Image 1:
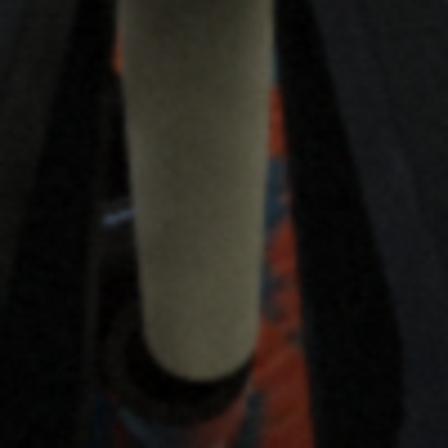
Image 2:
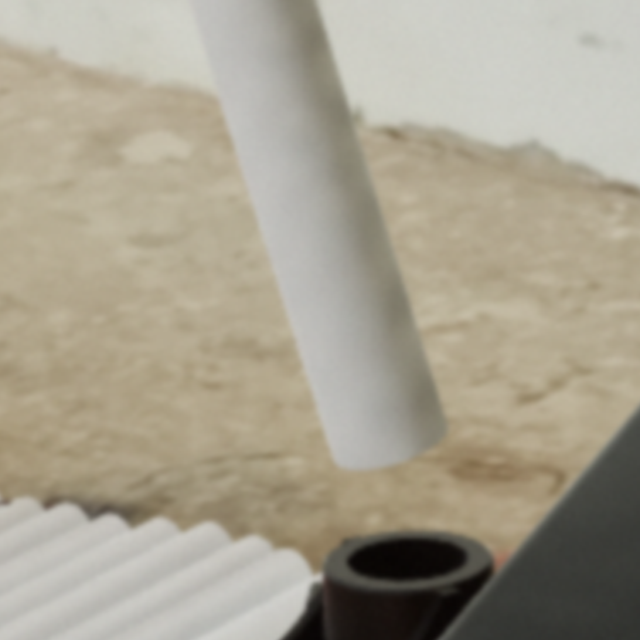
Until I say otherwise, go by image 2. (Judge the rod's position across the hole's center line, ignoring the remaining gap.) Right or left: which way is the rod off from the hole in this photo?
It's off to the left.
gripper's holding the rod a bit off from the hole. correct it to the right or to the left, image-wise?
to the right
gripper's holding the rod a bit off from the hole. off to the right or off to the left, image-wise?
to the left
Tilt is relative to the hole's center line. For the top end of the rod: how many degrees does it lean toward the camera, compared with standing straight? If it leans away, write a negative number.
+1.7°
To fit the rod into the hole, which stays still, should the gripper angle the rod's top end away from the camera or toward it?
Angle the top end 1.7 degrees away from the camera.
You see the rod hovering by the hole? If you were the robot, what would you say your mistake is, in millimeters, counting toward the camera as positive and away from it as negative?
-3.0 mm
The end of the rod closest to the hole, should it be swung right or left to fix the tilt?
It should be swung left.
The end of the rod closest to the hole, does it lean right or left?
It leans right.
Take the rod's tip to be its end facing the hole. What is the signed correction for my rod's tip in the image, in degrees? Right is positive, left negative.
-12.6°
